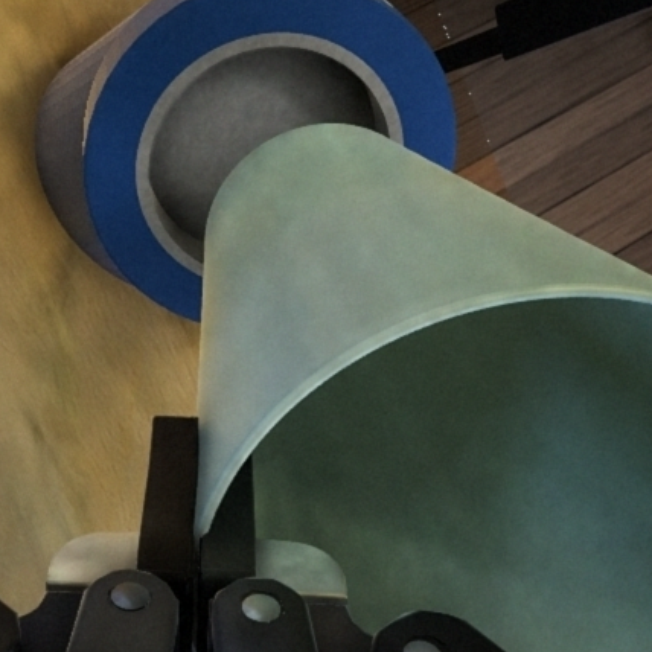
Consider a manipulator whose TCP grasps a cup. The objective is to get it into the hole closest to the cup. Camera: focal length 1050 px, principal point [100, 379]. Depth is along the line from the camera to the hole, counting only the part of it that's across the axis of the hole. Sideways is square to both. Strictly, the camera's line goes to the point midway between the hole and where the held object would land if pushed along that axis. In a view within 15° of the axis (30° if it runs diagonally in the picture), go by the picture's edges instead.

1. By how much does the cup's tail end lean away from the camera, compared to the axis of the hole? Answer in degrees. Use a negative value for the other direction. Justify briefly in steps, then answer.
If it were straight, the cup would be seen about 27° from end-on
It's seen about 25° from end-on
Its tail end leans 27 - 25 = 2° toward the camera, so its leading end points away from the camera
Answer: -2

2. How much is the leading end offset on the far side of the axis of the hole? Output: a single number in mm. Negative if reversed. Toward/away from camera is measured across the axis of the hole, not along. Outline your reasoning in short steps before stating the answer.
Leading end at [317, 234], hole at [269, 169]
Gap along the axis ≈ 31.9 mm
Pushed straight in, it lands at [294, 186]
Its miss has a component of 26.2 px away from the camera
Scale that way ≈ 3.41 px/mm
Offset = 26.2 / 3.41 = 7.7 mm
Answer: 7.7

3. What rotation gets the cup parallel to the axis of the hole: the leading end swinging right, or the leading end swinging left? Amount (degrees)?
right, 1 degree
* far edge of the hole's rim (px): [313, 266]
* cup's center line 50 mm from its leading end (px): [367, 325]
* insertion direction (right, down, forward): [-0.02, -0.53, 0.85]
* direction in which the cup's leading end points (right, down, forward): [-0.02, -0.49, 0.87]
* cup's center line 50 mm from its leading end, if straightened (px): [364, 333]
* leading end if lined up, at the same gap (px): [289, 216]
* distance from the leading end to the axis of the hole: 8.8 mm
